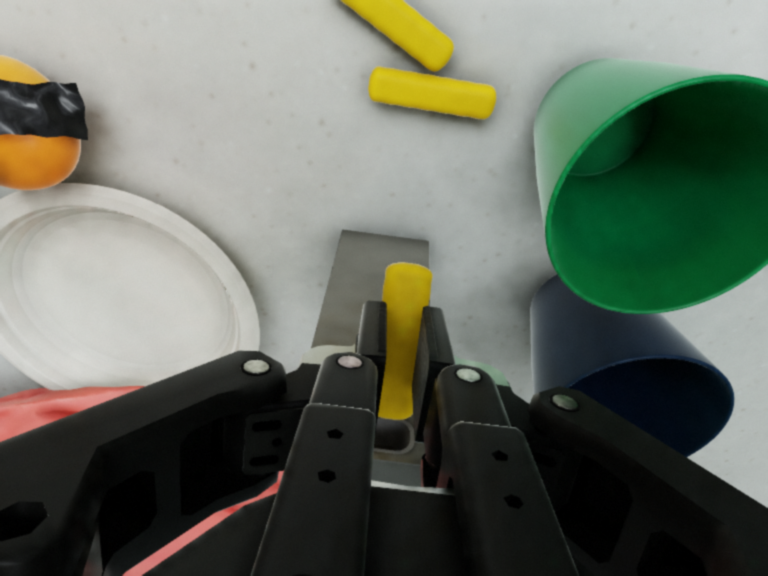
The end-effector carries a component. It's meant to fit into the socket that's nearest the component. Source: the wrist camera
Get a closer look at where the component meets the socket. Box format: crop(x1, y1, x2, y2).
crop(220, 200, 530, 510)
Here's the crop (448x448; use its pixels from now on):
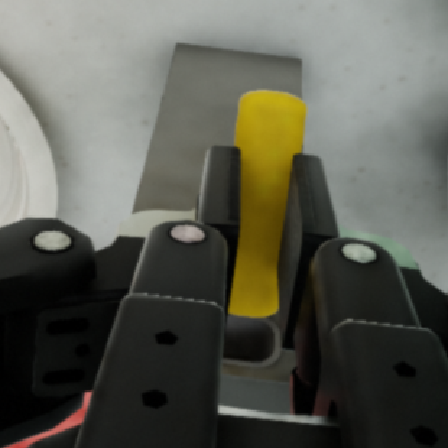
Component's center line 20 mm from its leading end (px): (258, 217)
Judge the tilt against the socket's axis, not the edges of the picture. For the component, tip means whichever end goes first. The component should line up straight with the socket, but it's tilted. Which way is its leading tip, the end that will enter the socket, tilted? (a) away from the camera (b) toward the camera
b
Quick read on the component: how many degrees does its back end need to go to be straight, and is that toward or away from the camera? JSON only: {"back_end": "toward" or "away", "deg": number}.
{"back_end": "toward", "deg": 33}
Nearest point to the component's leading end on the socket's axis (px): (246, 299)
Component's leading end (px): (245, 313)
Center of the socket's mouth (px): (239, 338)
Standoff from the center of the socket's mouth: 13 mm
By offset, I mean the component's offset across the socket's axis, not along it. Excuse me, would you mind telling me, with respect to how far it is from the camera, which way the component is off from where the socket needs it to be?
Too near the camera
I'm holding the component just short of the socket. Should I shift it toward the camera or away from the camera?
I should shift it away from the camera.
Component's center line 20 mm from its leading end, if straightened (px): (257, 245)
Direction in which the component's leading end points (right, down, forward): [-0.13, 0.99, 0.07]
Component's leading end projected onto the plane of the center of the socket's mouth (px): (237, 352)
